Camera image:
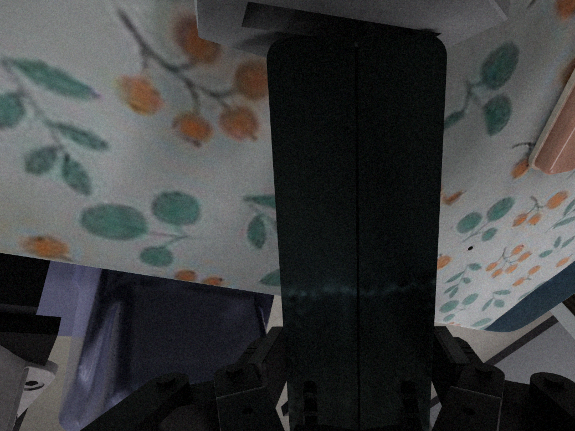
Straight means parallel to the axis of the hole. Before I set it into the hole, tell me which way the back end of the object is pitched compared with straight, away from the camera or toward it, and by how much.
Toward the camera by 4°
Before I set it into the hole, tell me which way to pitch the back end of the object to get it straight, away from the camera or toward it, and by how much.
Away from the camera by 4°
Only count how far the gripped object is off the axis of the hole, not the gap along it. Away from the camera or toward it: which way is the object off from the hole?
away
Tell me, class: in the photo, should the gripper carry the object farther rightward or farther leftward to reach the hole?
It should carry it farther leftward.
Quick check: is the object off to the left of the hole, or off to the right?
It's off to the right.
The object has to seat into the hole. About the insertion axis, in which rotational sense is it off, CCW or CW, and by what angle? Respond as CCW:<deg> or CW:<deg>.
CCW:25
